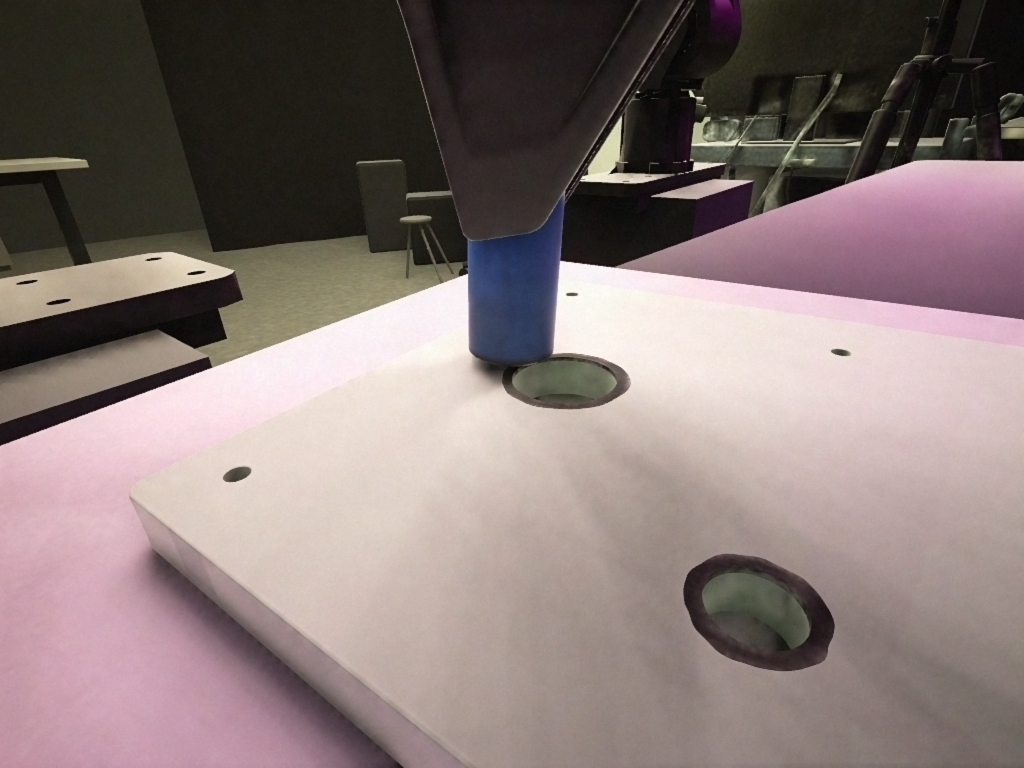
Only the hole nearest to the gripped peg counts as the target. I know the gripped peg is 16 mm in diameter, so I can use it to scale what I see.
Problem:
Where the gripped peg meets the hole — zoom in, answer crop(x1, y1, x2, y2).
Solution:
crop(360, 120, 690, 450)
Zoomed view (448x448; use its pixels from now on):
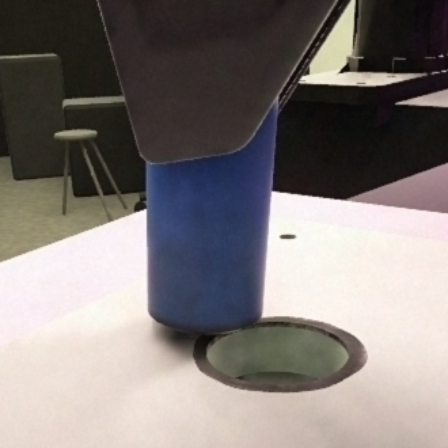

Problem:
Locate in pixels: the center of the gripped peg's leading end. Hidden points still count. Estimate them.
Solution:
[205, 312]

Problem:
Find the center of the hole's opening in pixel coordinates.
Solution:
[276, 350]

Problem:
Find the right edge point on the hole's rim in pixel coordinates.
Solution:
[348, 349]

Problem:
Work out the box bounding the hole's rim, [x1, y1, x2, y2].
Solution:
[206, 322, 349, 384]

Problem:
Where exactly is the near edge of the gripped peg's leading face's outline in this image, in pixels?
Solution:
[202, 336]

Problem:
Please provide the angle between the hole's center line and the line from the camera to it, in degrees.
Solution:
64

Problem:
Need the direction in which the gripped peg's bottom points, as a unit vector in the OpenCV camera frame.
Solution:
[-0.03, 0.89, 0.45]

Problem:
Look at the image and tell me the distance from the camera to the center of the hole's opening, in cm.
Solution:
9.0 cm

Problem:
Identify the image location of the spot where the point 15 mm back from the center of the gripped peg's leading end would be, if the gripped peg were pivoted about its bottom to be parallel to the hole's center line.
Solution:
[201, 205]

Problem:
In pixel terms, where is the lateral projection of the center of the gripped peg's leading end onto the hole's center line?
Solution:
[277, 338]

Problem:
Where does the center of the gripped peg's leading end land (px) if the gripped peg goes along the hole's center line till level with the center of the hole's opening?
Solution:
[205, 323]

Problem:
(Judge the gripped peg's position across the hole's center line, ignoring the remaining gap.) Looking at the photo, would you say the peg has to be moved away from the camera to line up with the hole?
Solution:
No

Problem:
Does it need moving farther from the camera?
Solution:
No.

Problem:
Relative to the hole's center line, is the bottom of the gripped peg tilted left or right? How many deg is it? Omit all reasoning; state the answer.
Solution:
4° left

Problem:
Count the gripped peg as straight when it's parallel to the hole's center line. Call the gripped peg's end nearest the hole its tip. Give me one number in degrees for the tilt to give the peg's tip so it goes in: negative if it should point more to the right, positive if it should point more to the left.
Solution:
-4°

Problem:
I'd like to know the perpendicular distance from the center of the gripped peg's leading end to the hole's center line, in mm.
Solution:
12.9
